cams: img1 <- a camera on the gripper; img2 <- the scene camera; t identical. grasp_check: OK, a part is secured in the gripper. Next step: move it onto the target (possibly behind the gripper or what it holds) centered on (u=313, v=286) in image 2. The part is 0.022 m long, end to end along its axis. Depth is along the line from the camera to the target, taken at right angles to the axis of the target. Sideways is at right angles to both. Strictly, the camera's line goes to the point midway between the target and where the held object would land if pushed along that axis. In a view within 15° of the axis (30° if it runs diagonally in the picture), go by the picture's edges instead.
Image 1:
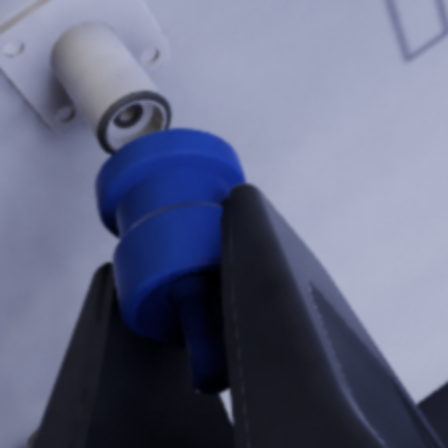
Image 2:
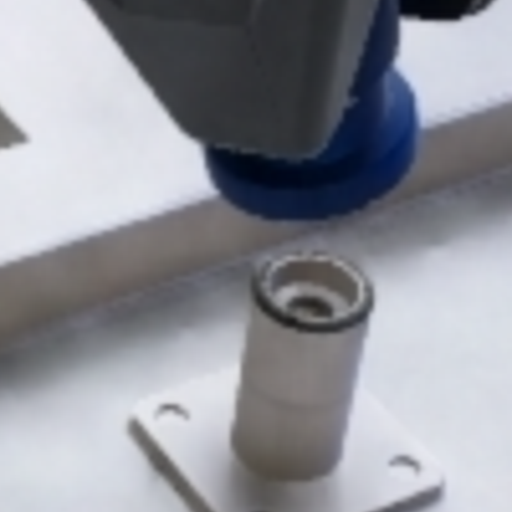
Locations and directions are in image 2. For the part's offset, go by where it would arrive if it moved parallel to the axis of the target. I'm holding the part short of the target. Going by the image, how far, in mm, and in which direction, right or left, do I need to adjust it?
1.6 mm, right
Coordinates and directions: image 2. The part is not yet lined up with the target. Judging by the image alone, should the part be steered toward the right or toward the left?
Toward the right
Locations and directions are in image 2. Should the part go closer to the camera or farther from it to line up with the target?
Closer
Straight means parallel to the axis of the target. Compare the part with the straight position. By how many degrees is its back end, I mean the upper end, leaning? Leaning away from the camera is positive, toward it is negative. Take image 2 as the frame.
-9.7°
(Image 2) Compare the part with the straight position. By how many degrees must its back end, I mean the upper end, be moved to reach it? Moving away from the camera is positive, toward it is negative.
+9.7°
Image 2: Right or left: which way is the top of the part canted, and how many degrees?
Left, 13.0 degrees
